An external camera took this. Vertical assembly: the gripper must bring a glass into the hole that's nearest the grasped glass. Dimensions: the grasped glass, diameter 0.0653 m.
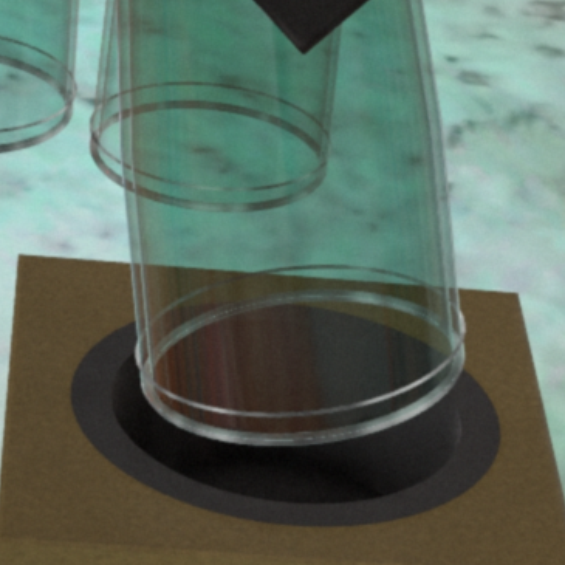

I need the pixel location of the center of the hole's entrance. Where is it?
(286,407)

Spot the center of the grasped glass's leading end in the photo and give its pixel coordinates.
(303,368)

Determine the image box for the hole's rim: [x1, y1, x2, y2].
[110, 320, 459, 503]

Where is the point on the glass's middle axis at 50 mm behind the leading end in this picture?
(281,136)

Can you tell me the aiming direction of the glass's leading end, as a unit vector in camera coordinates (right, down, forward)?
[0.08, 0.90, 0.42]

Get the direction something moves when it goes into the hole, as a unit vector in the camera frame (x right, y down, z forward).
[-0.11, 0.88, 0.46]

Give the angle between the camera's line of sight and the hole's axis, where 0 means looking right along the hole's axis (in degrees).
59 degrees

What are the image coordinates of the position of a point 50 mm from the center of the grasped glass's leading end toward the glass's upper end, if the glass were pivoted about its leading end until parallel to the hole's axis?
(332,142)

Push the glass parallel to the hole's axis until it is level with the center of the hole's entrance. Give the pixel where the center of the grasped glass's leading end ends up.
(296,416)

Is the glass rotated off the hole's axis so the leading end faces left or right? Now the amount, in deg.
right, 11 degrees

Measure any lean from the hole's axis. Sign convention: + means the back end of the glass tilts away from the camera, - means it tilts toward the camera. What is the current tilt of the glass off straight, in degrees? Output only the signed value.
+2

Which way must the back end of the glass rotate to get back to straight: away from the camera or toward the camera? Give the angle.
Toward the camera, 2°

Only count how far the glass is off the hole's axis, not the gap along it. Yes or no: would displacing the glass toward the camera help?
No
